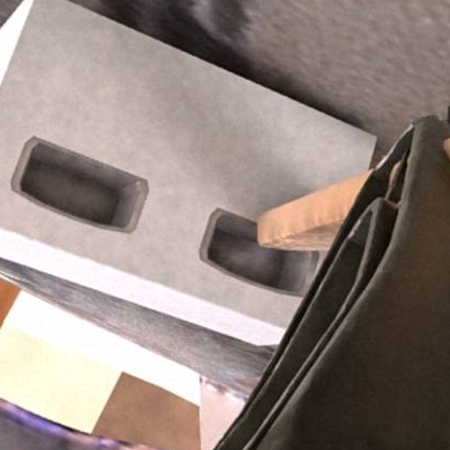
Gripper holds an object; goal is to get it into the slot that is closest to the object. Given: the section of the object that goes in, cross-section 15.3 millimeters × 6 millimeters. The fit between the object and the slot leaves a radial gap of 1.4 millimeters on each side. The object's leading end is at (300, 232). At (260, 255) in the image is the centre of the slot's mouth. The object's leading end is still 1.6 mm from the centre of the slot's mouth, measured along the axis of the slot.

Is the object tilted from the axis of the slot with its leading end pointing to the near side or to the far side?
Far side
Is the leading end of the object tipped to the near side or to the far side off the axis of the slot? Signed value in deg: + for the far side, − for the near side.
9
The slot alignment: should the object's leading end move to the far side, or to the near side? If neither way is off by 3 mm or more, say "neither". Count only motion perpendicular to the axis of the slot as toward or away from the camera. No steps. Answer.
Near side
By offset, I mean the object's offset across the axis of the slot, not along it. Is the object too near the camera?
No
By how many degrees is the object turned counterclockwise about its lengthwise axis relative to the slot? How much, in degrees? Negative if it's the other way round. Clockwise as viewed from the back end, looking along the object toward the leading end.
18
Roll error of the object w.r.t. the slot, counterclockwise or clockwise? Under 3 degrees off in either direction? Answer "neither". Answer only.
Counterclockwise
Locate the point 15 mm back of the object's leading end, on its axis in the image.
(328, 224)
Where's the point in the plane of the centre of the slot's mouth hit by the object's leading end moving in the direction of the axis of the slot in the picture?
(296, 233)
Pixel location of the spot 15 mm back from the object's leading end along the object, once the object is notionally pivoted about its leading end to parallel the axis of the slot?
(341, 223)
